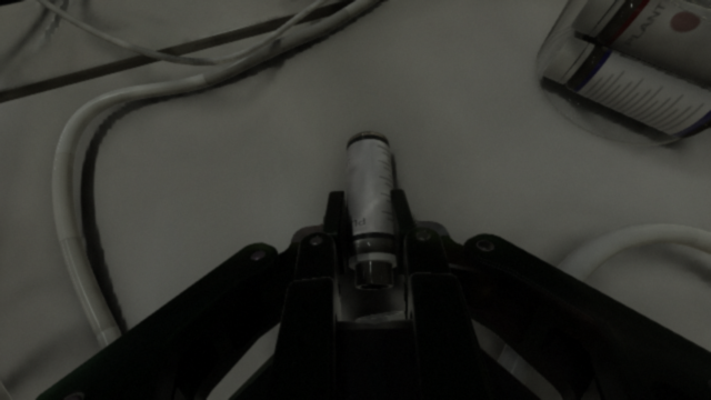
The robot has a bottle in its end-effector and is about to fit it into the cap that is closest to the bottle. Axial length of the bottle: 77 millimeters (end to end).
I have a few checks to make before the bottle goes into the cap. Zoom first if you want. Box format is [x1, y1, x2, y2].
[280, 150, 510, 380]
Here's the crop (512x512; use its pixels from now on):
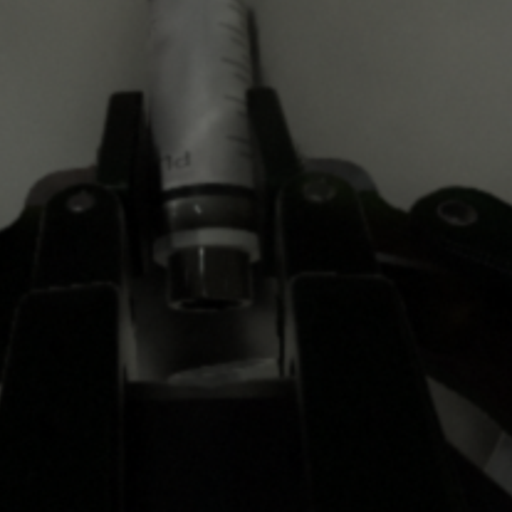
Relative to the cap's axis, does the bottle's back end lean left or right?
Right
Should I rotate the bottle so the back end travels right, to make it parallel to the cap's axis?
No
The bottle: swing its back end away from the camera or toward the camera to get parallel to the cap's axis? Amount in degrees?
Toward, 7.4°
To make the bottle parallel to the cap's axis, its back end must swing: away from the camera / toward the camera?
Toward
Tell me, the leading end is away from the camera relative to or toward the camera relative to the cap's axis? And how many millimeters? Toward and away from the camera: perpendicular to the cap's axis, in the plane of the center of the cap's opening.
Unclear from this view: somewhere between 28.0 mm toward and 5.0 mm toward. A closer look or another angle would help.
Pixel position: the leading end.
(210, 305)
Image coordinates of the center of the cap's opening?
(222, 368)
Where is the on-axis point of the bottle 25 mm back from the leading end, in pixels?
(204, 182)
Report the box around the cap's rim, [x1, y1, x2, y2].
[178, 360, 266, 376]
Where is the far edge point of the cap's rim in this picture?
(221, 364)
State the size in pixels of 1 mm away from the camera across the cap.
0.5
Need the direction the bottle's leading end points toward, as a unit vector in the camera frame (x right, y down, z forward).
[0.02, 0.89, -0.45]
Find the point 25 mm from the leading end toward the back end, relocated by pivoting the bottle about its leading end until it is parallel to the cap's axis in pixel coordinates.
(189, 179)
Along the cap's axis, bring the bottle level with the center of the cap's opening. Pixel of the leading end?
(222, 373)
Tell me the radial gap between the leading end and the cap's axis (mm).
9.3 mm
